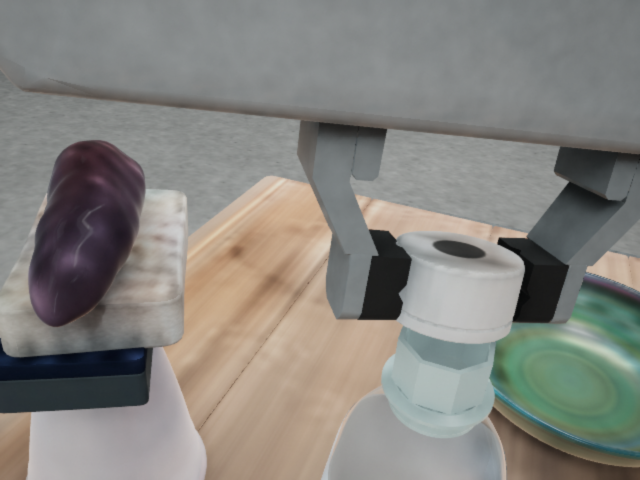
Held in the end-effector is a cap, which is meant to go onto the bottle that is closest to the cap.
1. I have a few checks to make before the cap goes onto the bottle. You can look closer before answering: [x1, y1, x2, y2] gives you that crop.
[340, 200, 560, 420]
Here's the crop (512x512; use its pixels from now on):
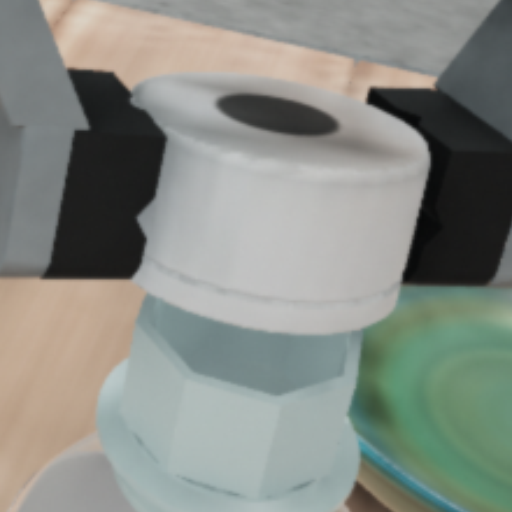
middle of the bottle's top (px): (250,324)

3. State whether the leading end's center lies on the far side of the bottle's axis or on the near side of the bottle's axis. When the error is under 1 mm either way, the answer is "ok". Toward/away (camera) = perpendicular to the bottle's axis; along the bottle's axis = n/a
near side

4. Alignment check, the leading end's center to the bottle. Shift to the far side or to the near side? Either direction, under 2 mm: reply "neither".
far side
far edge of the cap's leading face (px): (258,215)
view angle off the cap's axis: 67°

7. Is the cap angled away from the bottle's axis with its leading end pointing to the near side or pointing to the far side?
near side
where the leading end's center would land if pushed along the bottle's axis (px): (230,333)
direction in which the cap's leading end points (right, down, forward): [-0.12, 0.95, 0.30]
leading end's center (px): (245,265)
